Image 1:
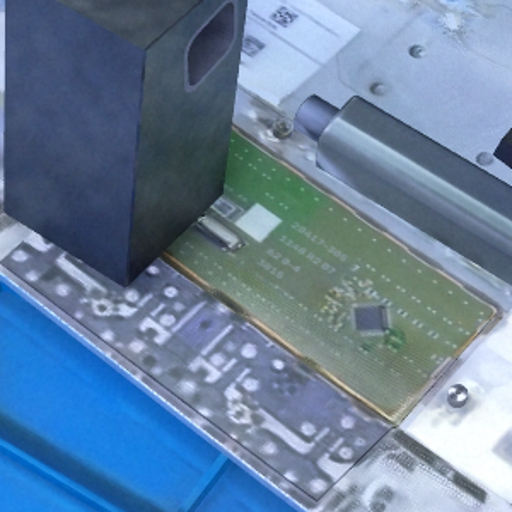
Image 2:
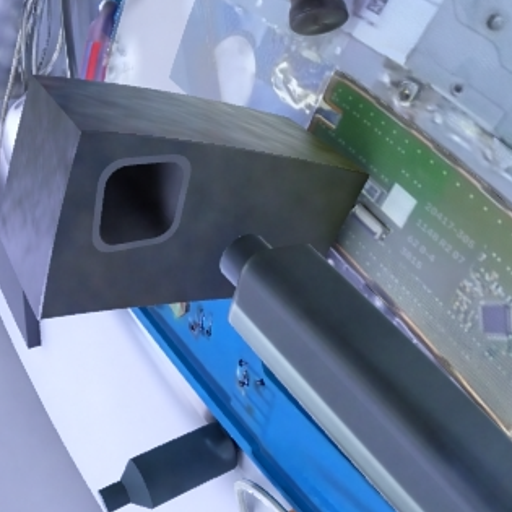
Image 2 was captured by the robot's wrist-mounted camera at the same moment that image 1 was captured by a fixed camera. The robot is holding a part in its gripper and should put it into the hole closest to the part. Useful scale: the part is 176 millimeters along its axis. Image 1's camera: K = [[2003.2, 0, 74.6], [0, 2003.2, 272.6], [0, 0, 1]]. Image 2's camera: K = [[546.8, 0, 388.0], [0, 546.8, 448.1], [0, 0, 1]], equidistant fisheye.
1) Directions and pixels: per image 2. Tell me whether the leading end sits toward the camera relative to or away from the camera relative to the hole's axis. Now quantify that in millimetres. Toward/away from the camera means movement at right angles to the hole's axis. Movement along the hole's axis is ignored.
4.8 mm away
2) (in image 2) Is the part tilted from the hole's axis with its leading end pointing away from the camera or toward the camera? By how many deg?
2° toward
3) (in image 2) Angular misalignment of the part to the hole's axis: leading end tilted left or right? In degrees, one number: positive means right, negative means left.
0
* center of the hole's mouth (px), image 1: [211, 44]
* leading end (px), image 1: [304, 111]
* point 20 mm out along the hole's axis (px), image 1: [278, 81]
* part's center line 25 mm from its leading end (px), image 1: [389, 162]
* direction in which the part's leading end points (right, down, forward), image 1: [-0.77, -0.52, 0.37]
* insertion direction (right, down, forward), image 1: [-0.78, -0.49, 0.38]
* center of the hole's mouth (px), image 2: [141, 203]
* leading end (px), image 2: [241, 254]
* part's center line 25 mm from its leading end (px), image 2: [323, 338]
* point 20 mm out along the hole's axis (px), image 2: [183, 252]
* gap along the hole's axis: 26.3 mm
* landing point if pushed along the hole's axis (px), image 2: [179, 191]
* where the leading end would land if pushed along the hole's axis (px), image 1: [216, 62]
